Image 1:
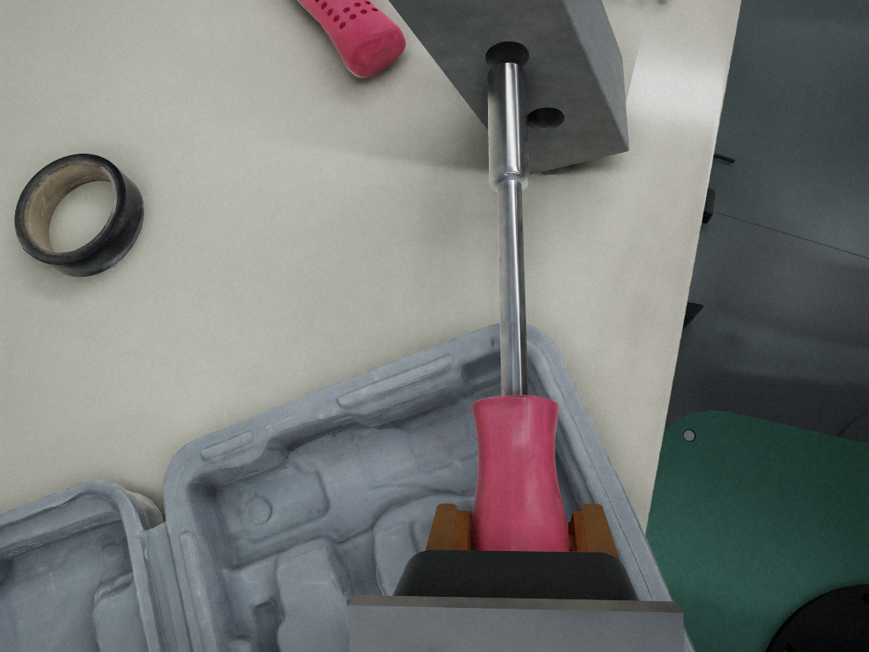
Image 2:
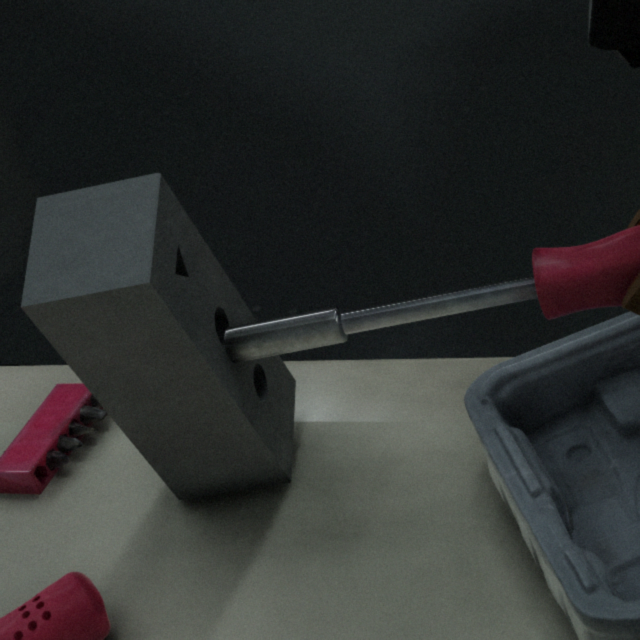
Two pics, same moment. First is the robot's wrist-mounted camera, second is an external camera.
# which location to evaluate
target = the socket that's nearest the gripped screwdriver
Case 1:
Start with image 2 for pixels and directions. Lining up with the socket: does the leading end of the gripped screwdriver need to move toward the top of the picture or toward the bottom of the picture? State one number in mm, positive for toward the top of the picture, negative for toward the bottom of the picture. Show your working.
Leading end at [230, 345], socket at [222, 326]
Gap along the axis ≈ 0.2 mm
Pushed straight in, it lands at [229, 345]
Its miss has a component of 20.0 px toward the bottom of the picture
Scale that way ≈ 3.59 px/mm
Offset = 20.0 / 3.59 = 5.6 mm
Answer: 5.6

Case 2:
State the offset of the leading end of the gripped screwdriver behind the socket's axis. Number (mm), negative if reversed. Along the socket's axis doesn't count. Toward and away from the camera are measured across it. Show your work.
Image 2: leading end at [230, 345], socket at [222, 326]
Image 1: leading end at [506, 74], socket at [507, 57]
Let g be the gap along the axis, d the offset away from image 2's camera, and s the offset downward in image 2
s ≈ 5.6 mm
In image 2 it looks 1.2 mm out along the axis: 0.94 g + 0.34 d = 1.2
In image 1 it looks -0.3 mm across the axis (right is positive): 0.85 d - 0.52 s = -0.3
Solving: g = 0.2 mm, d = 3.1 mm
Answer: 3.1

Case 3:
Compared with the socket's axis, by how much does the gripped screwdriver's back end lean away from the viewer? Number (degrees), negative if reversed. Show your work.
Leading end at [230, 345]
50 mm back along its center line: [401, 312]
If it were straight, that would be at [401, 314]
The difference has a component of 0.5 px away from the viewer
At about 0.91 px/mm, that's 0.5 / 0.91 = 0.5 mm
Its back end leans asin(0.5 / 50) = 1° that way, so its leading end points toward the viewer
Answer: 1

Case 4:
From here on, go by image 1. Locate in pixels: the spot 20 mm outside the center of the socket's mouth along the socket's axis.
[507, 124]

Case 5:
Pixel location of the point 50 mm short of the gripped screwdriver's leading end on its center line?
[511, 245]

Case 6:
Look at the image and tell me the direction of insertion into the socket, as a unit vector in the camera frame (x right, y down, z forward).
[0.02, -0.95, 0.30]

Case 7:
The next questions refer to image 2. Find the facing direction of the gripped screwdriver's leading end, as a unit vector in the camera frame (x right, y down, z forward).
[-0.94, 0.18, 0.28]

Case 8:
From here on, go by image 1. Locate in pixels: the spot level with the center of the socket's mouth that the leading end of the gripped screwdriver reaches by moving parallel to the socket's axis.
[506, 73]
